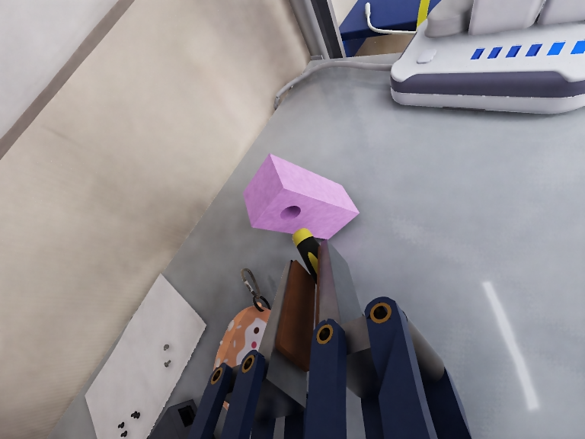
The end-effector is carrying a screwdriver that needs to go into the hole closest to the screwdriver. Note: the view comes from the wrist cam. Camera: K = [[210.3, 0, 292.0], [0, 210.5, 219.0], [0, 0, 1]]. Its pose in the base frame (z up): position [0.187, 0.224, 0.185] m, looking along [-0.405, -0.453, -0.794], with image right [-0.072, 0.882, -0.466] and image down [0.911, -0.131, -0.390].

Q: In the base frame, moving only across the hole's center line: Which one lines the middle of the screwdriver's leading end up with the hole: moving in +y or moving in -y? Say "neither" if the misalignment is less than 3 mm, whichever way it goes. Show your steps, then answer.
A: Move right ≈ -0.2 mm, along [-0.41, 0.87, -0.28]
Move away from the camera ≈ -3.6 mm, along [0.12, -0.26, -0.96]
y: -0.2 × 0.87 + -3.6 × -0.26 = 0.8 mm
Final answer: neither
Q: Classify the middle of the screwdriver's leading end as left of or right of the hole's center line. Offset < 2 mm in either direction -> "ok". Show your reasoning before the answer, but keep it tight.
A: Leading end at (298, 231), hole at (290, 213)
Gap along the axis ≈ 14.2 mm
Pushed straight in, it lands at (292, 215)
Its miss has a component of 0.3 px right
Scale that way ≈ 1.39 px/mm
Offset = 0.3 / 1.39 = 0.2 mm
Final answer: ok
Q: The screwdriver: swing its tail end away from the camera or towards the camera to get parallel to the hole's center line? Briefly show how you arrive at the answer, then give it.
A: Leading end at (298, 231)
20 mm back along its center line: (313, 255)
If it were straight, that would be at (308, 256)
The difference has a component of 2.1 px away from the camera
At about 0.62 px/mm, that's 2.1 / 0.62 = 3.4 mm
Its tail end leans asin(3.4 / 20) = 10° that way, so its leading end points towards the camera
Final answer: towards
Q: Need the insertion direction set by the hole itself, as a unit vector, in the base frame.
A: [-0.91, -0.43, 0.00]
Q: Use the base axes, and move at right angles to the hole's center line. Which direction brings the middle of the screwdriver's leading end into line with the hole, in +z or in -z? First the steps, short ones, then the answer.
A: Move right ≈ -0.2 mm, along [-0.41, 0.87, -0.28]
Move away from the camera ≈ -3.6 mm, along [0.12, -0.26, -0.96]
z: -0.2 × -0.28 + -3.6 × -0.96 = 3.5 mm
Final answer: +z
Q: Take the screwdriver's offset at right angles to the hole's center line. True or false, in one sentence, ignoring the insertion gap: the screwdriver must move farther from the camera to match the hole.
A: False, it must not move farther from the camera.
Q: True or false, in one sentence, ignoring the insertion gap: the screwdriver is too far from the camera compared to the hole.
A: True, it is too far from the camera.
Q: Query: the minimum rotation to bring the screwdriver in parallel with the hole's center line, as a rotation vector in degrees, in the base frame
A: [5, -11, -7]
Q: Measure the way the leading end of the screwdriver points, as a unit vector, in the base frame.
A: [-0.83, -0.52, 0.21]
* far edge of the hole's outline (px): (292, 218)
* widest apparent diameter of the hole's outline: 22 px
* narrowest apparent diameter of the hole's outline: 13 px
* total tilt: 14 deg
